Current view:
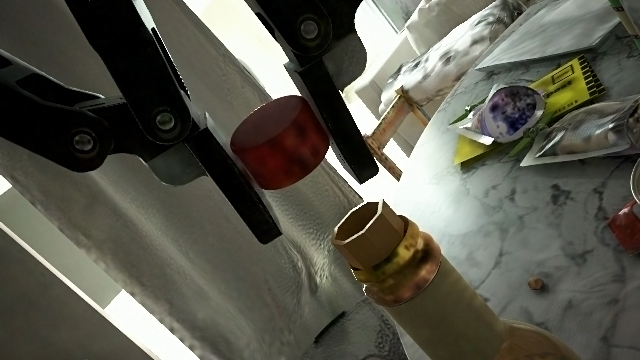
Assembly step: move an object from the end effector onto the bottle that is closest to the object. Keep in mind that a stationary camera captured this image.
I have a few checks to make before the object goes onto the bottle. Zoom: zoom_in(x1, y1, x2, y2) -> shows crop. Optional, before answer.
zoom_in(250, 90, 450, 290)
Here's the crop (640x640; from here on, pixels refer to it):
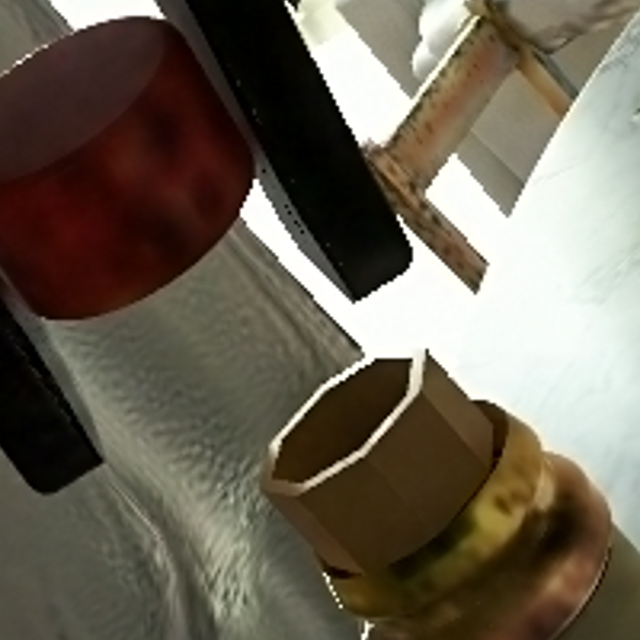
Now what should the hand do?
Swing the object's top 7 deg left and 17 deg to the far side, pivoting on its leading end. Shift the object 2 mm right and 3 mm to the near side. Then guide it straight on.
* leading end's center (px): (133, 222)
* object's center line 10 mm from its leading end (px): (74, 136)
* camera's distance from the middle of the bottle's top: 14.4 cm
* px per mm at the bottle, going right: 11.1
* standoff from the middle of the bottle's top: 25 mm
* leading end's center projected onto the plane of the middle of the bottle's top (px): (316, 425)
